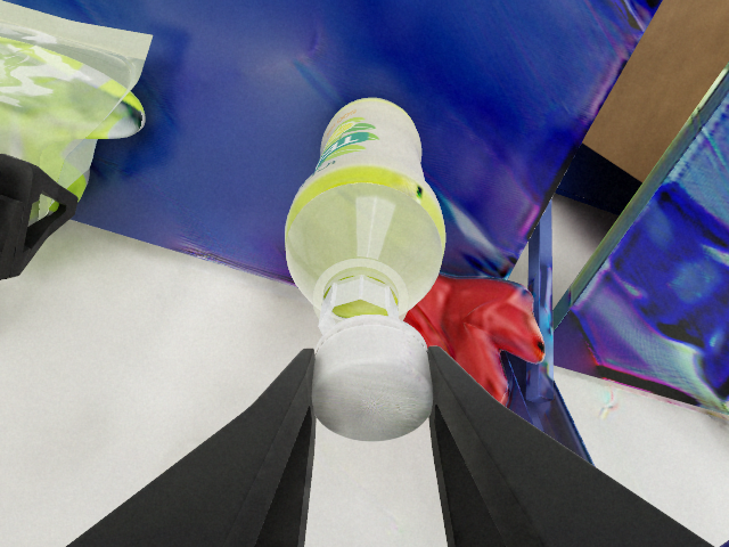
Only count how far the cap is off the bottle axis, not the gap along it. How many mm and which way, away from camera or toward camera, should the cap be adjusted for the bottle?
2.0 mm away from the camera.
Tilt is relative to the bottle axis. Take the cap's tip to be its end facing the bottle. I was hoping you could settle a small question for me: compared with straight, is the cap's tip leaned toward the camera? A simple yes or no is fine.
Yes
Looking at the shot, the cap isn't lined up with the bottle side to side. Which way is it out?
Right
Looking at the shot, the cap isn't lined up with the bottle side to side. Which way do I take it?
Left
